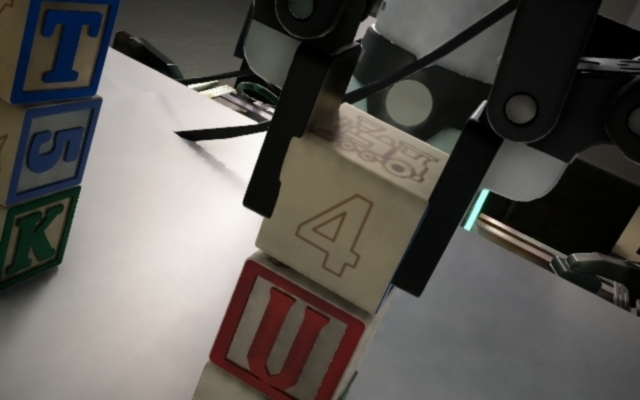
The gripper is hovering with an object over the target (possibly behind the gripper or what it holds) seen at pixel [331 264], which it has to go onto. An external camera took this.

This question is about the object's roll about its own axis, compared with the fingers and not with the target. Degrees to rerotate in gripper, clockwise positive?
-2°

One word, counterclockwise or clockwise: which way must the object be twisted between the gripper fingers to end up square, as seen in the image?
counterclockwise

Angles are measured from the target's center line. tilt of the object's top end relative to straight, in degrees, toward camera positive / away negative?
+8°

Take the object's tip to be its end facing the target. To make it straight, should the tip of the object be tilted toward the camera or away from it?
The tip should be tilted 8° toward the camera.
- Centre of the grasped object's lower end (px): (337, 255)
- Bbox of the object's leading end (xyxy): [252, 202, 413, 319]
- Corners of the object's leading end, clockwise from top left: (252, 248), (307, 202), (413, 260), (373, 319)
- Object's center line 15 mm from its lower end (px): (359, 202)
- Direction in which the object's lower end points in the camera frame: [-0.32, 0.81, 0.49]
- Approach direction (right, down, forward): [-0.36, 0.86, 0.37]
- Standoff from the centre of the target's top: 3 mm
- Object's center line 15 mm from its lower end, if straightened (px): (362, 198)
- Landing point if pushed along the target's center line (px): (332, 265)
